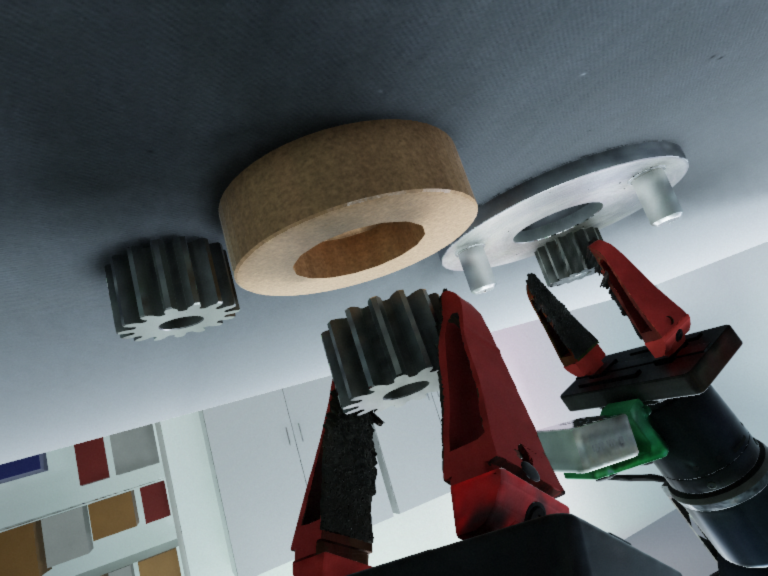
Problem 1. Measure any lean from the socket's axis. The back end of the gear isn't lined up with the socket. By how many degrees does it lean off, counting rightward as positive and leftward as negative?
+2°
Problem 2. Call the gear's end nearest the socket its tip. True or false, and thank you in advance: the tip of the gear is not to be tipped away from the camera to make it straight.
True
